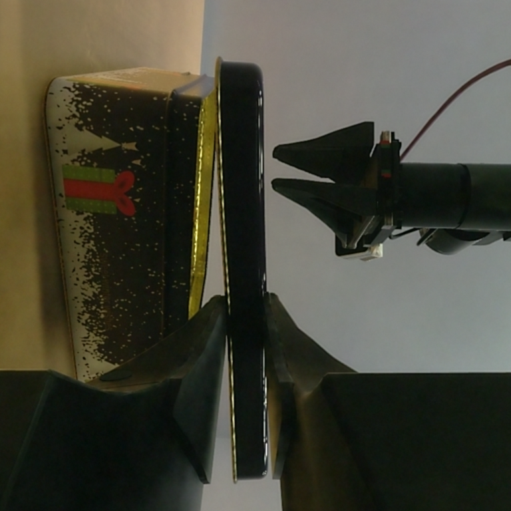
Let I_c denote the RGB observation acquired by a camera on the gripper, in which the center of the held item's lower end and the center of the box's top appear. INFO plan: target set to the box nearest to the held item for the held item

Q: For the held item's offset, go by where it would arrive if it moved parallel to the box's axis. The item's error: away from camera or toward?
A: Toward the camera.

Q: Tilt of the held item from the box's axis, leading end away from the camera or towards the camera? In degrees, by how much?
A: away, 4 degrees

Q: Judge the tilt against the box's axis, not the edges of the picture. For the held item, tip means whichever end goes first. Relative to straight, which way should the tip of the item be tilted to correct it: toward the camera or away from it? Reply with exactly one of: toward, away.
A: toward

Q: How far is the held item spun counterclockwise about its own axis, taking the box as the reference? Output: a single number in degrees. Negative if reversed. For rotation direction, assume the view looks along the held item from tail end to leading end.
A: -11

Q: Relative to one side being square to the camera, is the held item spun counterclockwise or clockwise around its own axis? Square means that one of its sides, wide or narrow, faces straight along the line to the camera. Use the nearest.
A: counterclockwise

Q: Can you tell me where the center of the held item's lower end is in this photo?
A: (232, 249)

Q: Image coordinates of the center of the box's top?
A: (204, 226)

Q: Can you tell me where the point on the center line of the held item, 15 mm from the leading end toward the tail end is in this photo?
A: (258, 249)

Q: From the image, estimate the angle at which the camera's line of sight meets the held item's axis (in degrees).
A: 87 degrees

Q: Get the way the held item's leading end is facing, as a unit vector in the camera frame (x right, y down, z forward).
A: [-1.00, 0.02, -0.01]

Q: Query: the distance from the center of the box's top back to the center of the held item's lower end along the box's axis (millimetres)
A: 19 mm

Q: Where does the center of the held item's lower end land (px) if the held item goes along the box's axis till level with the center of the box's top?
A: (199, 246)

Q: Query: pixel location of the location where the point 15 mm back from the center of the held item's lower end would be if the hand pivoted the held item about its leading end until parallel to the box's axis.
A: (258, 252)
